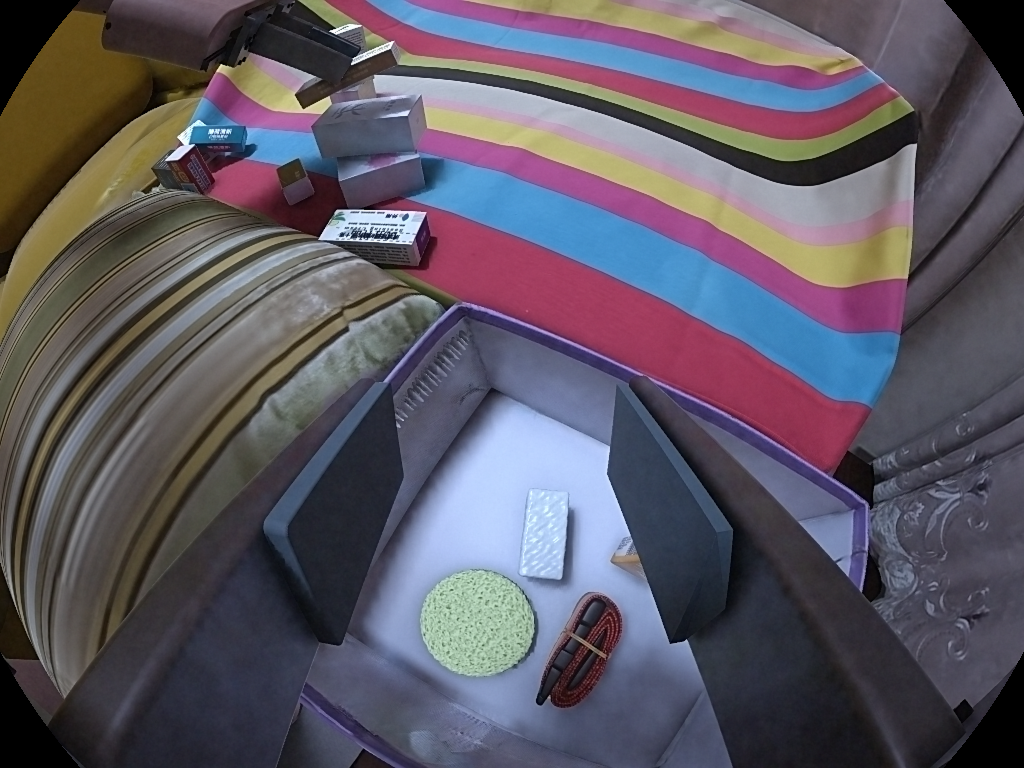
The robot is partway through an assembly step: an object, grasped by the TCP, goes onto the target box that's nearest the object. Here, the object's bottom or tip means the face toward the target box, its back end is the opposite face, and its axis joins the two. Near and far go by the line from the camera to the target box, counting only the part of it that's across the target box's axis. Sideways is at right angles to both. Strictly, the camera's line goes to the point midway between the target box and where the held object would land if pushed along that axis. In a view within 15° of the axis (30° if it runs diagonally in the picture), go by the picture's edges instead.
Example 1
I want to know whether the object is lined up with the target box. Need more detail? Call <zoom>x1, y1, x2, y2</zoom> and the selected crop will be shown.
<zoom>220, 0, 460, 240</zoom>
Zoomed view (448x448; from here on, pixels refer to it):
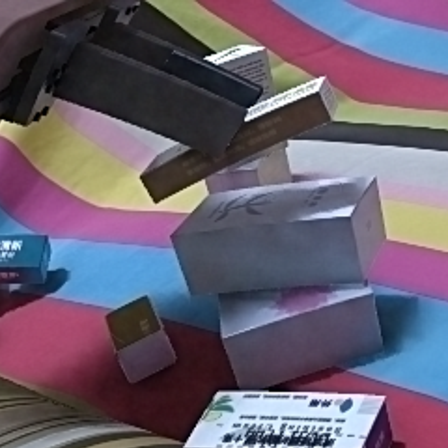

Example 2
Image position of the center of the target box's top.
[271, 202]

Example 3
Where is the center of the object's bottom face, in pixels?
[246, 151]

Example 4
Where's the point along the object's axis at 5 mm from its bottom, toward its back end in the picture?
[241, 141]

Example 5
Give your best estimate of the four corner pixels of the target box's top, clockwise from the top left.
[207, 193], [377, 175], [349, 215], [167, 237]

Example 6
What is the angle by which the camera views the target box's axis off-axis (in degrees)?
67.8°

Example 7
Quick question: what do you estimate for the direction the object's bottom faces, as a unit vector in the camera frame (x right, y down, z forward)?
[0.23, 0.43, 0.87]

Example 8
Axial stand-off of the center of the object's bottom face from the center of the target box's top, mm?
28.5 mm

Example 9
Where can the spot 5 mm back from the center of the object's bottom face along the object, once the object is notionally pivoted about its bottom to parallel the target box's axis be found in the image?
[243, 140]

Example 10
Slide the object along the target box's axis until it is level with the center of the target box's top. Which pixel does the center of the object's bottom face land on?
[260, 208]

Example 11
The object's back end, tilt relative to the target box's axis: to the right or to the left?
left

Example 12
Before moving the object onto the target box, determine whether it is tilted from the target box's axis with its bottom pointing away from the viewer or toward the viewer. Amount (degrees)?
toward, 6.1°

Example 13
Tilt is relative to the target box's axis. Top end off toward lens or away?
away

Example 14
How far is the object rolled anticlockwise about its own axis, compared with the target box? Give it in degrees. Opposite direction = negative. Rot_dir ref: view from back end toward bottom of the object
14.4

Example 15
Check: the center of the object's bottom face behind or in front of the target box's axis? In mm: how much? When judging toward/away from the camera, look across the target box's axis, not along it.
Can't tell exactly from this view: somewhere between 9.0 mm in front and 2.0 mm behind. I'd look again from closer, or from another side.
